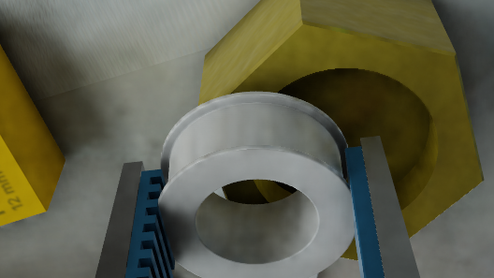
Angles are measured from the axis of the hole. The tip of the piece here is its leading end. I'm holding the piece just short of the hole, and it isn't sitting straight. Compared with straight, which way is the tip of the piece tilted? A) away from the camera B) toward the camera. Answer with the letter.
B
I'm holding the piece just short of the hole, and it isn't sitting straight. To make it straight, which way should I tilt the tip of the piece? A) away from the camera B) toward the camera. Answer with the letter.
A
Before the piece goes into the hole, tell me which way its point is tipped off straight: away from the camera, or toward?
Toward
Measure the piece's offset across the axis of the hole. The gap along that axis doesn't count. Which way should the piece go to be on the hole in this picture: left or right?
right
